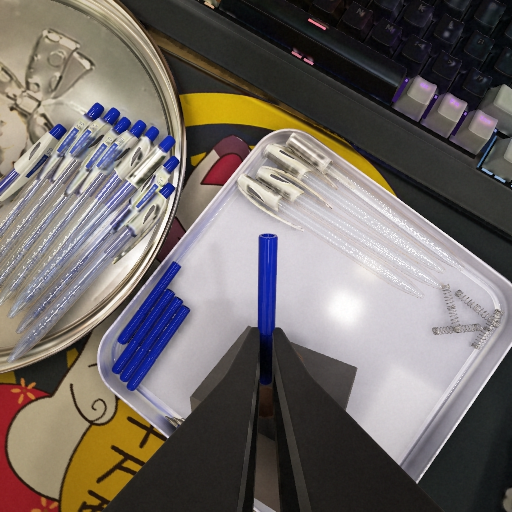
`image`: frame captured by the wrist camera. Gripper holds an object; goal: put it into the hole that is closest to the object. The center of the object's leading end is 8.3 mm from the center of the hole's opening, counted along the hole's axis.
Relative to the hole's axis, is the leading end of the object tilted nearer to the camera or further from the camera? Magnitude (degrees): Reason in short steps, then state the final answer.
If it were straight, the object would be seen about 39° from end-on
It's seen about 49° from end-on
Its back end leans 49 - 39 = 10° further from the camera, so its leading end points nearer to the camera
Answer: 10° nearer

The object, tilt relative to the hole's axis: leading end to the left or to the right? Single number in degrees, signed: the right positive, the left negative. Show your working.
Leading end at (265, 381)
50 mm back along its center line: (267, 253)
If it were straight, that would be at (273, 265)
The difference has a component of 6.5 px to the left
At about 3.27 px/mm, that's 6.5 / 3.27 = 2.0 mm
Its back end leans asin(2.0 / 50) = 2° that way, so its leading end points to the right
Answer: 2
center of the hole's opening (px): (264, 401)
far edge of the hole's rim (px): (265, 387)
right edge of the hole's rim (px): (280, 403)
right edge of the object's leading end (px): (273, 381)
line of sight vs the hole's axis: 35°
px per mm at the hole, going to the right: 2.6
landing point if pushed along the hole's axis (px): (264, 395)
